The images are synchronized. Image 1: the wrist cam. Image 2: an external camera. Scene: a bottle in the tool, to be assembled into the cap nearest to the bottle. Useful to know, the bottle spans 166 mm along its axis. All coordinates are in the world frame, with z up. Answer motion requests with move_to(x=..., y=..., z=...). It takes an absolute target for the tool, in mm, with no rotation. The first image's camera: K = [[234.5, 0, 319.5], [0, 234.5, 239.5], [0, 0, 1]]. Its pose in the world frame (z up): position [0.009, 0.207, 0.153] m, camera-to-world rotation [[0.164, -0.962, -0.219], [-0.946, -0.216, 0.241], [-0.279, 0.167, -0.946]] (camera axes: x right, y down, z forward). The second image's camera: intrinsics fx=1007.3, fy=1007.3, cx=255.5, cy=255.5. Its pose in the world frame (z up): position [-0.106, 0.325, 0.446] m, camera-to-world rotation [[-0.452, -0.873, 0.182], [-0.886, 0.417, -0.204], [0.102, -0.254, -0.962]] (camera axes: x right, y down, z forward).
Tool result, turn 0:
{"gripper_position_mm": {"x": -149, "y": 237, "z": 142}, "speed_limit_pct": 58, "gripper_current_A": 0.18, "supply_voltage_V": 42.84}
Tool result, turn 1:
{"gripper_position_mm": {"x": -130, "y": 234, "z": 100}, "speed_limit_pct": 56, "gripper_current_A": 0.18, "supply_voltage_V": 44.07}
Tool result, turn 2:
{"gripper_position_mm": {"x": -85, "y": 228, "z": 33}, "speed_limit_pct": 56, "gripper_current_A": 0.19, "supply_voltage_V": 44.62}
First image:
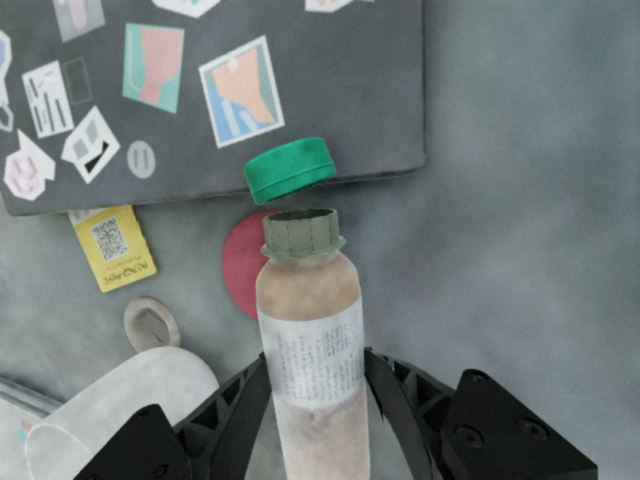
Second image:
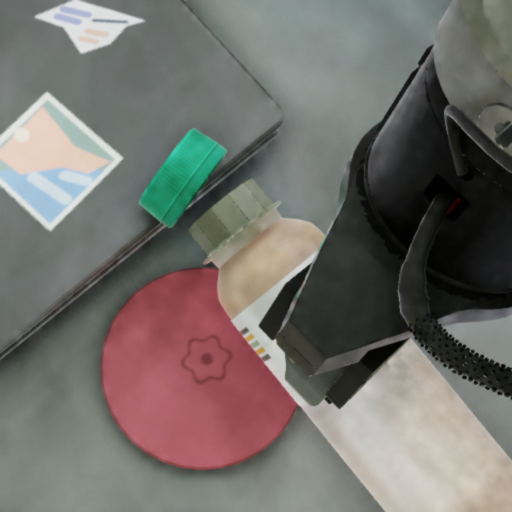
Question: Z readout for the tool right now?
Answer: 33
